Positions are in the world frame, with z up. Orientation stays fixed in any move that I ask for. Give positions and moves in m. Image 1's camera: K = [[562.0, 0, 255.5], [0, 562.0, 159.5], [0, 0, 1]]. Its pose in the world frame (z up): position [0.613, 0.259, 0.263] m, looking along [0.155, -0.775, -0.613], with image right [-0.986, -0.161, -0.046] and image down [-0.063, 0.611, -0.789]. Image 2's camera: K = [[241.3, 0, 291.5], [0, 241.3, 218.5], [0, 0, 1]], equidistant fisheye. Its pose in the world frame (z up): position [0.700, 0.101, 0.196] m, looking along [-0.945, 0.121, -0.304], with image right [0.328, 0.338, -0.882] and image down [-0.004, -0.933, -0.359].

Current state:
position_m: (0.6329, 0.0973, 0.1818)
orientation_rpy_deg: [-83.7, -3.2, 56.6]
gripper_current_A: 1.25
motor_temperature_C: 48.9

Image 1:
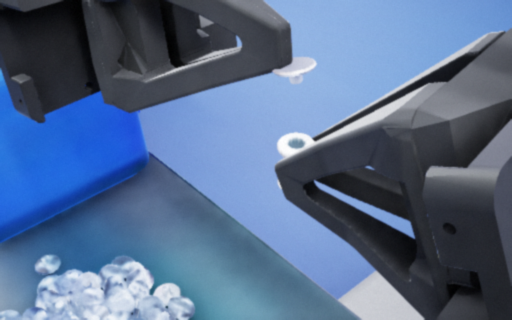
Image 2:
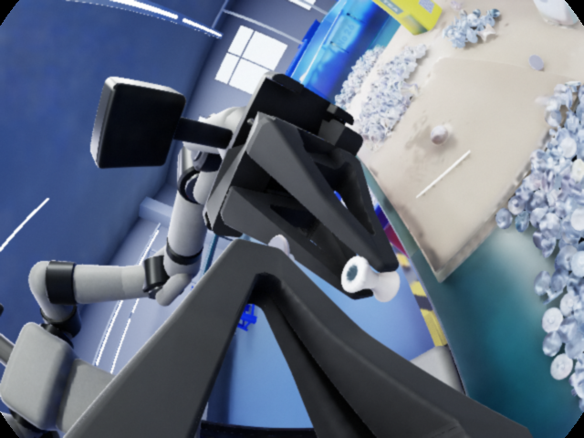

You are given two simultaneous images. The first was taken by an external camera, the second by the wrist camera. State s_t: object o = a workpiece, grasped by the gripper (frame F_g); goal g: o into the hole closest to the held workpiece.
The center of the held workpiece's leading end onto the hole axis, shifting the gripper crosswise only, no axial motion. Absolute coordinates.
(0.6327, 0.0999, 0.1818)
